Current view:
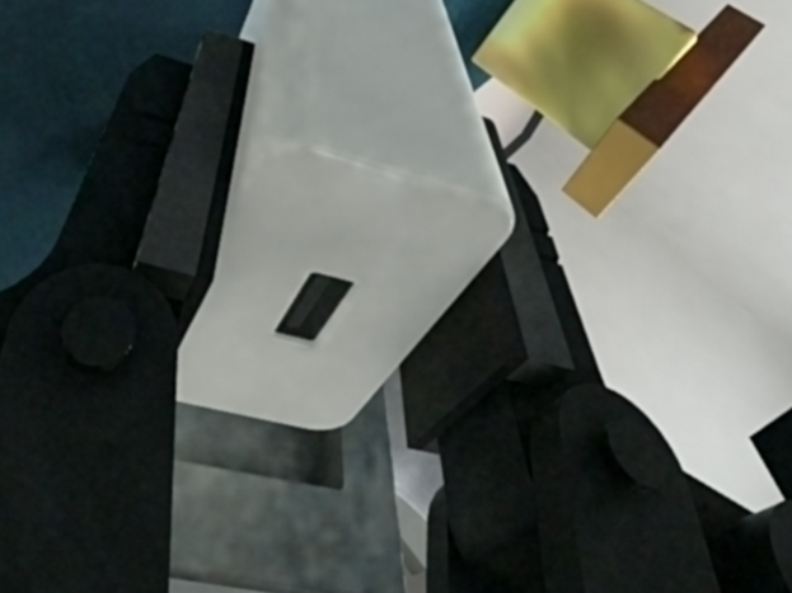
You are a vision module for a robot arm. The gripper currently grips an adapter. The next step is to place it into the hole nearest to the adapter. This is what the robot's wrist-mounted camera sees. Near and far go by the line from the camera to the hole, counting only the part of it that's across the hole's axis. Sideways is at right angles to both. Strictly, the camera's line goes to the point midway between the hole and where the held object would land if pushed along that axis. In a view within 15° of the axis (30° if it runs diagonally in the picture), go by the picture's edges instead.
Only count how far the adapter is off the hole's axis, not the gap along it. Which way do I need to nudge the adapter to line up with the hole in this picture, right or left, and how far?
Right, 4.9 mm
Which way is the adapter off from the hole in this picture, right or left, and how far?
Left, 4.9 mm
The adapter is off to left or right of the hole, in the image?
Left
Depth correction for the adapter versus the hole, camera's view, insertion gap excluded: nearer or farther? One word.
farther
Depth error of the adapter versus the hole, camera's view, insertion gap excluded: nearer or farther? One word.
nearer
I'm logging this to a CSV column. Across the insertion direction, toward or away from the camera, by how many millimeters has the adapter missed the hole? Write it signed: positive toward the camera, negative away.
5.5
